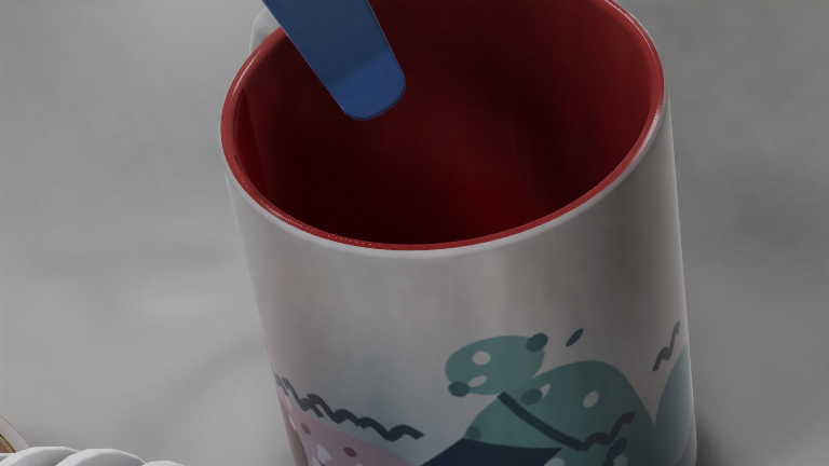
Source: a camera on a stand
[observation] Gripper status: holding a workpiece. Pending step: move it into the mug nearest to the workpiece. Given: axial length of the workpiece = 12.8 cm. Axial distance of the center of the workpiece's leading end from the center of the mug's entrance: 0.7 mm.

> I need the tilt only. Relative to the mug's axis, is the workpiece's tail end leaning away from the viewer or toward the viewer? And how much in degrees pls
Toward, 1°

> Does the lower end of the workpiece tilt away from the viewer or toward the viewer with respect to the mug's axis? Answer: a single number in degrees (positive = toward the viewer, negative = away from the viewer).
-1

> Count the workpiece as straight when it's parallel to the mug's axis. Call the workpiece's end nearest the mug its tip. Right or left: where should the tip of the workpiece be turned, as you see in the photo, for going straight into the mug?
left

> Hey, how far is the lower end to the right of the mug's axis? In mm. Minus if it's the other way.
-10.9

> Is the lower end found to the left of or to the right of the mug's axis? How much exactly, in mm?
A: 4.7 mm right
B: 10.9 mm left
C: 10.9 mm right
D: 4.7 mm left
B
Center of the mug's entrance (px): (440, 99)
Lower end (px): (381, 105)
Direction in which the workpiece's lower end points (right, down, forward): [0.41, 0.65, 0.64]
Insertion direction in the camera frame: [0.13, 0.74, 0.66]
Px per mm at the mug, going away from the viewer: 3.5
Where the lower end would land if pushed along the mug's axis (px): (381, 109)
